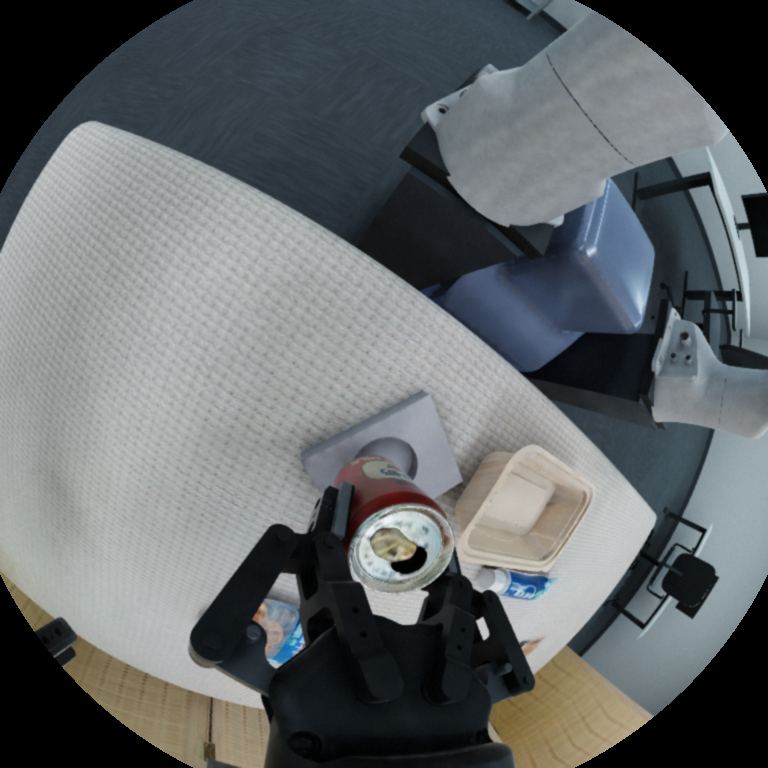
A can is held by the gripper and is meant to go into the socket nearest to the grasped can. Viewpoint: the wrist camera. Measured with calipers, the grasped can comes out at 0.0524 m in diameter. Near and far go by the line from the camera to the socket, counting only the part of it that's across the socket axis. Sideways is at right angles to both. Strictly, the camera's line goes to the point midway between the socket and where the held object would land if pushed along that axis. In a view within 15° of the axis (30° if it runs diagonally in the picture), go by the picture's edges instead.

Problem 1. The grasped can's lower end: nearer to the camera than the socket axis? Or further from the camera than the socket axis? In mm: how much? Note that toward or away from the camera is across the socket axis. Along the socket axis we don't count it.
10 mm nearer

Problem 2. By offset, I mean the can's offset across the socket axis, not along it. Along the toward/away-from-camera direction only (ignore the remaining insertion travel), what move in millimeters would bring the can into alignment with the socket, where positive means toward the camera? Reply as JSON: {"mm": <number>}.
{"mm": -10}

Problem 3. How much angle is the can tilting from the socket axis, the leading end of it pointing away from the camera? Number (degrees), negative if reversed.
10

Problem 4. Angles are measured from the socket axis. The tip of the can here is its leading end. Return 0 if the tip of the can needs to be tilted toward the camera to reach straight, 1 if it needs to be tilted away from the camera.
0
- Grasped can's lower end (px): (370, 490)
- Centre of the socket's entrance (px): (385, 469)
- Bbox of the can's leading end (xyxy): [332, 454, 405, 523]
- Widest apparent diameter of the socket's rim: 69 px
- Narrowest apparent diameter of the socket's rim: 60 px
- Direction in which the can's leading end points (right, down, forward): [-0.21, 0.01, 0.98]
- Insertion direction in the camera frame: [-0.27, -0.15, 0.95]
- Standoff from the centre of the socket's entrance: 33 mm
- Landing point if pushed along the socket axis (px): (360, 471)
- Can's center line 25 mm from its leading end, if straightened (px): (379, 508)
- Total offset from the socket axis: 21 mm
